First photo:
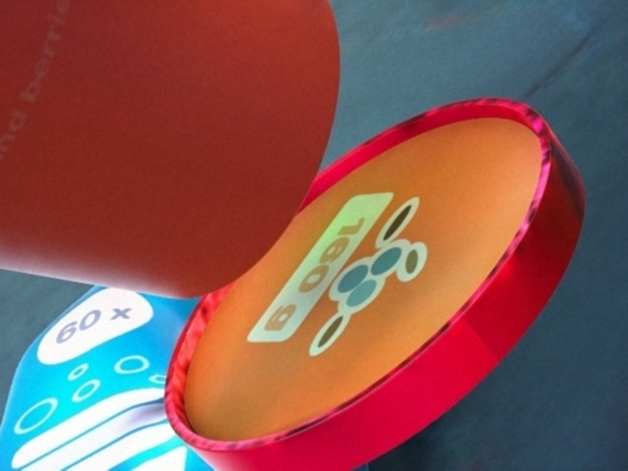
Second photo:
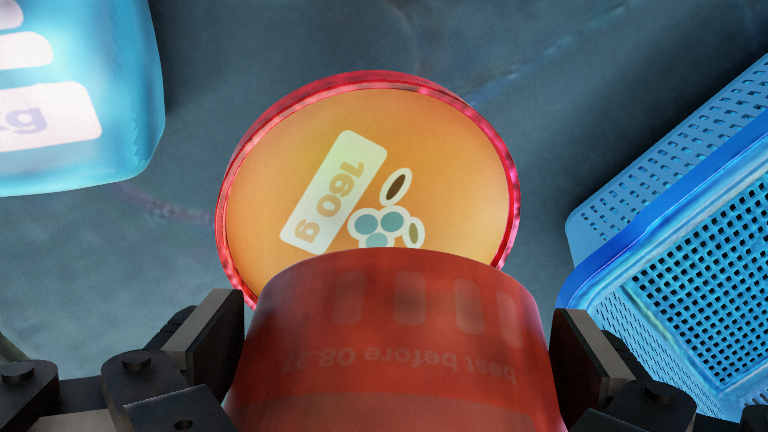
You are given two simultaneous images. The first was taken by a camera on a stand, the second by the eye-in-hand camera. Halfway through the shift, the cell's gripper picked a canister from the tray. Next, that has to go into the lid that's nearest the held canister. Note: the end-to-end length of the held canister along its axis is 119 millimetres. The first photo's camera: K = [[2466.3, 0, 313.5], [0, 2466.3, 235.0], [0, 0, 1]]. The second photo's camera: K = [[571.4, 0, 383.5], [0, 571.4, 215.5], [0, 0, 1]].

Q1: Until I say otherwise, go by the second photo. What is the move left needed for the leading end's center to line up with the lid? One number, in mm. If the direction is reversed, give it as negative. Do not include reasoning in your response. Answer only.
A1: -1
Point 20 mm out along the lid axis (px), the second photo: (383, 261)
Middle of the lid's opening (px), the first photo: (350, 266)
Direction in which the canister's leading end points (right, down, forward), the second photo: [0.05, -0.82, 0.57]

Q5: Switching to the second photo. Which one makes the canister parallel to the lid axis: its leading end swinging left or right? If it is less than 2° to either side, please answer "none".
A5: Left
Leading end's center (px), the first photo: (224, 126)
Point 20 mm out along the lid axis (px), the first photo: (300, 208)
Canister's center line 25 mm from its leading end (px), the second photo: (393, 398)
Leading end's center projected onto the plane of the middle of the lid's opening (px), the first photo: (349, 269)
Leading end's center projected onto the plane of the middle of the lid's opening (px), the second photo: (373, 233)
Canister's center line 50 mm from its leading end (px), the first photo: (47, 59)

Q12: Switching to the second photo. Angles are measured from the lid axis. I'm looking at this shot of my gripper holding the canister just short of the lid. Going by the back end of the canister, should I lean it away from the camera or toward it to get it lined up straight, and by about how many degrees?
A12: Toward the camera, 23°

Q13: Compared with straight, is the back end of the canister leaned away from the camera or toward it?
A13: Away from the camera

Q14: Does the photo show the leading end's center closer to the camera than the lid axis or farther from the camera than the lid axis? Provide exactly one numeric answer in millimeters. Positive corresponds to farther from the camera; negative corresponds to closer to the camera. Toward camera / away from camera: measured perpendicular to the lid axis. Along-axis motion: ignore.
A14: 1
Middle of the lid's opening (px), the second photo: (374, 231)
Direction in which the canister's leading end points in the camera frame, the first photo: [0.75, 0.27, 0.60]
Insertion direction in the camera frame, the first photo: [0.60, 0.69, 0.40]
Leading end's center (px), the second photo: (397, 316)

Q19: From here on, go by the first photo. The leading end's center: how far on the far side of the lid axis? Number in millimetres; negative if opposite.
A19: 0
